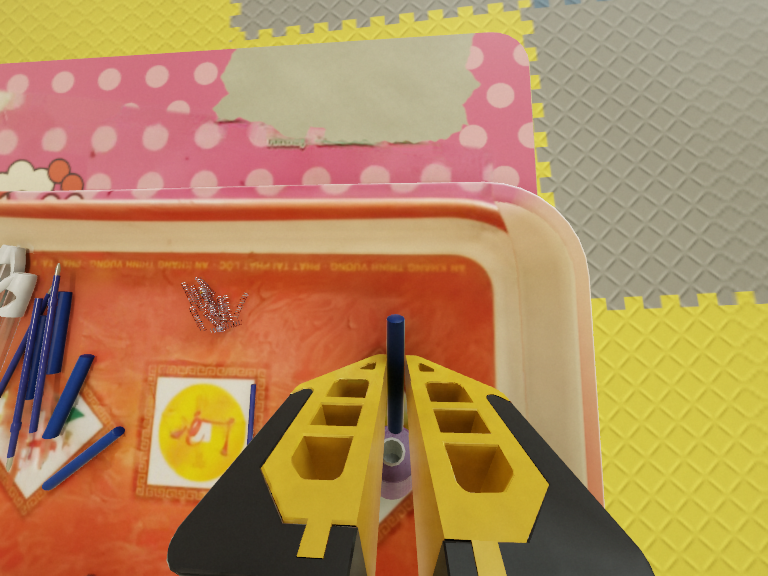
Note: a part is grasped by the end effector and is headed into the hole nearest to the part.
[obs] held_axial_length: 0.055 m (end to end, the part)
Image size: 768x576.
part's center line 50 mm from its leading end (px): (395, 329)
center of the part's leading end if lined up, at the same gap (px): (391, 433)
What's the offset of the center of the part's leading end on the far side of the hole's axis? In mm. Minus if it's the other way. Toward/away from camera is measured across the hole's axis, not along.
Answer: 2.5
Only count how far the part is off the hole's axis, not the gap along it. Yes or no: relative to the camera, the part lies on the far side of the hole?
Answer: Yes
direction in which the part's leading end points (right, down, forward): [0.02, 0.94, 0.35]
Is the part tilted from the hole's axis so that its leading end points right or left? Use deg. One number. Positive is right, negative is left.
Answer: 0.4
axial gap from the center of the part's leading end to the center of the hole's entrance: 13.3 mm
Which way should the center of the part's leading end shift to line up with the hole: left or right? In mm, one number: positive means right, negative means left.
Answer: -1.5
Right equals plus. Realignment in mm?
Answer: -1.5 mm
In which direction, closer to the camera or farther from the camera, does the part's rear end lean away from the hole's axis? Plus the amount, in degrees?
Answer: farther, 5.1°
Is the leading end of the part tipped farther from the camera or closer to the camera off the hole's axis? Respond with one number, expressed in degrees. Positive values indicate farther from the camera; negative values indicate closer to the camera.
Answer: -5.1
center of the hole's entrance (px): (391, 451)
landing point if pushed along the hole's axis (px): (395, 445)
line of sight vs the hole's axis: 28.7°
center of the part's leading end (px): (395, 427)
